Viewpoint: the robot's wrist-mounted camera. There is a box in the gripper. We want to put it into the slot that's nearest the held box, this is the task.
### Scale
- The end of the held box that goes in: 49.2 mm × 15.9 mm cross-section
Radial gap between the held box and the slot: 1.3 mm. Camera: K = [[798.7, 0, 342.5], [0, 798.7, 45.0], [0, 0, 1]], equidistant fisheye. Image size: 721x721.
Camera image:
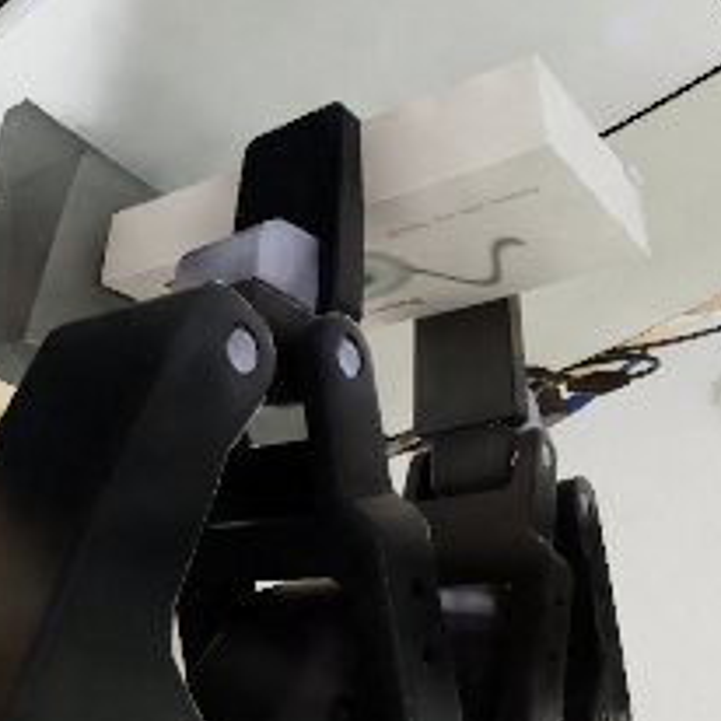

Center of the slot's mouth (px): (191,297)
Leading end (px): (191,288)
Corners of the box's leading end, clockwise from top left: (111,213), (266,291), (262,352), (99,283)
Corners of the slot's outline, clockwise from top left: (115,206), (270,306), (260,375), (94,283)
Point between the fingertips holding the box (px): (395,195)
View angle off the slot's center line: 46°
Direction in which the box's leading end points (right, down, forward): [-0.81, 0.36, 0.46]
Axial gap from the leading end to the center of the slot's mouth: 2.7 mm
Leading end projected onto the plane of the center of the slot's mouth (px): (182,290)
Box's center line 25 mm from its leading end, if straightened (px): (278,266)

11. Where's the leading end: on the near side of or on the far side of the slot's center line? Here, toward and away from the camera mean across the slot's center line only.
Near side

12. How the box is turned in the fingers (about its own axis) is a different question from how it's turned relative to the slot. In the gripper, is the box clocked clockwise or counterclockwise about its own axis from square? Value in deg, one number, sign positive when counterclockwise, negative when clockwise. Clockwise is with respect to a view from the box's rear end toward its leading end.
6

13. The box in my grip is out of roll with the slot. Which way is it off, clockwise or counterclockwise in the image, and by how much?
Counterclockwise, by 6°.
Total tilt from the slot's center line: 0°
